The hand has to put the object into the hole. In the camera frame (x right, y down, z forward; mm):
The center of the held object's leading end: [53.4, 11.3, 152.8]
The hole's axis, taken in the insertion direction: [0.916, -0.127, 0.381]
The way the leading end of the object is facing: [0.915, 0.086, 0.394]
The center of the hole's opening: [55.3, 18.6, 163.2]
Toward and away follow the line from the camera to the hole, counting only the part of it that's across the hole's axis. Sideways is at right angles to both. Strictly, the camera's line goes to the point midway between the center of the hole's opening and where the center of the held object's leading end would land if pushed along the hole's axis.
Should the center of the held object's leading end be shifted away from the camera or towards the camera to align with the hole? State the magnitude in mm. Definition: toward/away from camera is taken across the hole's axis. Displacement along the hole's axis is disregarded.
10 mm away
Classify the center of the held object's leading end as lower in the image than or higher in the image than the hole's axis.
Higher
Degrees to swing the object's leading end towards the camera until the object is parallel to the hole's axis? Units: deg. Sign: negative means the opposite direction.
+3.4
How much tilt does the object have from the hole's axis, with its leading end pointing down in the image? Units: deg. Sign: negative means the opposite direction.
+11.7
